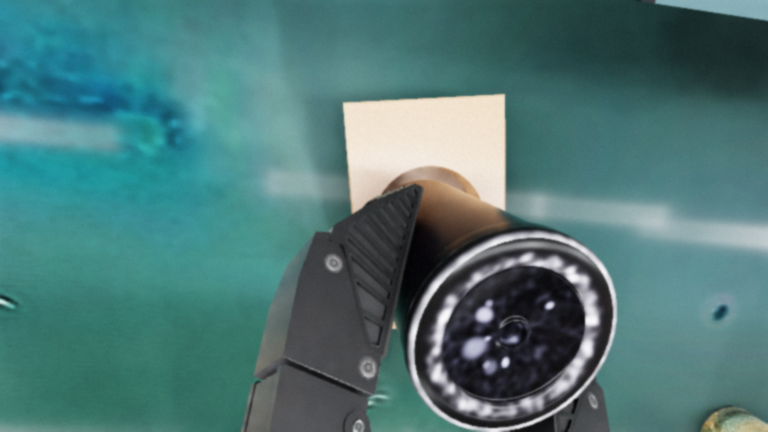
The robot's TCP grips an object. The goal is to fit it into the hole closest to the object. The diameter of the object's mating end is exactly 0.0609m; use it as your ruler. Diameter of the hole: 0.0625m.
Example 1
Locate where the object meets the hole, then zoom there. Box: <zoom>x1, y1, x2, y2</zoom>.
<zoom>280, 100, 550, 370</zoom>
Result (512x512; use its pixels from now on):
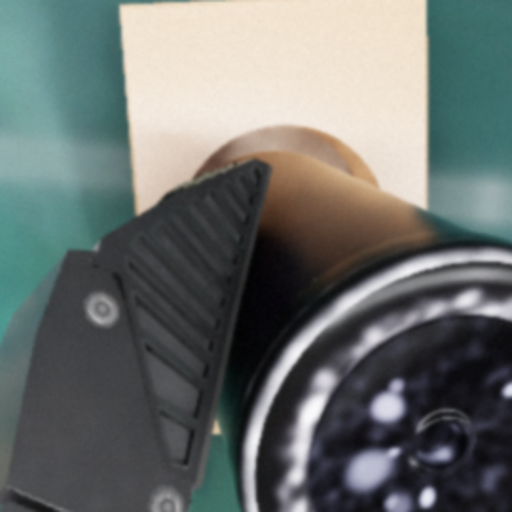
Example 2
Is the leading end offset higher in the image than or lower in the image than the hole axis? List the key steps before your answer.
Leading end at (268, 255), hole at (283, 232)
Gap along the axis ≈ 5.1 mm
Pushed straight in, it lands at (265, 251)
Its miss has a component of 19.0 px down in the image
Scale that way ≈ 3.33 px/mm
Offset = 19.0 / 3.33 = 5.7 mm
Answer: lower
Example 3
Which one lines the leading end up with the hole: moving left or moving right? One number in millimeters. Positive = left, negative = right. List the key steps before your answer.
Leading end at (268, 255), hole at (283, 232)
Gap along the axis ≈ 5.1 mm
Pushed straight in, it lands at (265, 251)
Its miss has a component of 17.8 px left
Scale that way ≈ 3.35 px/mm
Offset = 17.8 / 3.35 = 5.3 mm
Answer: -5.3
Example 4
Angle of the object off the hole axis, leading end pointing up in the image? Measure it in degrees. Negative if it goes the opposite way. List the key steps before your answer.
Leading end at (268, 255)
50 mm back along its center line: (331, 323)
If it were straight, that would be at (311, 306)
The difference has a component of 18.3 px down in the image
At about 4.48 px/mm, that's 18.3 / 4.48 = 4.1 mm
Its tail end leans asin(4.1 / 50) = 5° that way, so its leading end points up in the image
Answer: 5
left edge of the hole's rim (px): (177, 233)
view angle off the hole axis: 16°
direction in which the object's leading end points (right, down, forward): [-0.17, -0.24, 0.95]
